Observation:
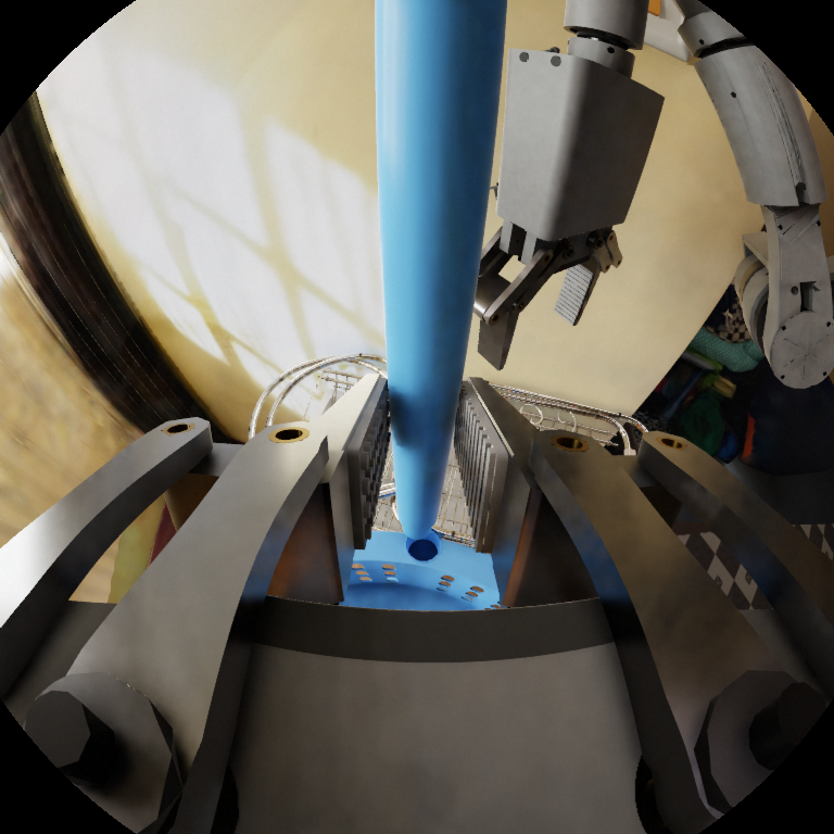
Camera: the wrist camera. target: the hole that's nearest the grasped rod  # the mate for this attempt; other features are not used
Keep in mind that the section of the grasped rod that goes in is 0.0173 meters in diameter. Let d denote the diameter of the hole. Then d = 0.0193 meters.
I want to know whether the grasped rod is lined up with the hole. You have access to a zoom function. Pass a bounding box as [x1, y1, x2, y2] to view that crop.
[360, 480, 470, 590]
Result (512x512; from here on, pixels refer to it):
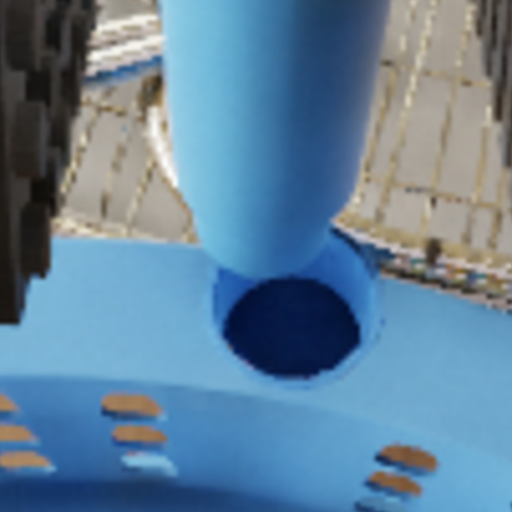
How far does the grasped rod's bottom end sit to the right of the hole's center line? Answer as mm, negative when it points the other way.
-3.7
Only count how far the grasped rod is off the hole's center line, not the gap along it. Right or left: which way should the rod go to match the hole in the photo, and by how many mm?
Right, 3.7 mm
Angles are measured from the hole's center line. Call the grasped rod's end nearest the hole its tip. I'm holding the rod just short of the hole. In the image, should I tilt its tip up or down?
Up
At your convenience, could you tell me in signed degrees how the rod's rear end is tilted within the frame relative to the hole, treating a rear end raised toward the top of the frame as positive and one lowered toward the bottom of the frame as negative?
+5°
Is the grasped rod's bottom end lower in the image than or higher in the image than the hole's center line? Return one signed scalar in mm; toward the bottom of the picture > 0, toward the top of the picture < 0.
-10.5
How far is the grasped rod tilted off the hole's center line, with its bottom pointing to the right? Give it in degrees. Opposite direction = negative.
-1
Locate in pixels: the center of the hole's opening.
x=294, y=302
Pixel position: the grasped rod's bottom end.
x=263, y=215
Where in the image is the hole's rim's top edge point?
x=293, y=227
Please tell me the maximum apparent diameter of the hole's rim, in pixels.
158 px
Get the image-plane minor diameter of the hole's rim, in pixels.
150 px
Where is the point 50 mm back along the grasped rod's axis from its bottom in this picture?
x=273, y=34
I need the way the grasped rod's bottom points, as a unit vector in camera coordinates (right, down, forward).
[-0.02, 0.62, 0.78]
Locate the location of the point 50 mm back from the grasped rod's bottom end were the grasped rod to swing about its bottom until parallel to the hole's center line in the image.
x=261, y=76
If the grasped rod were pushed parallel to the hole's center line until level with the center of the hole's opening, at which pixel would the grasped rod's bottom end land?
x=263, y=222
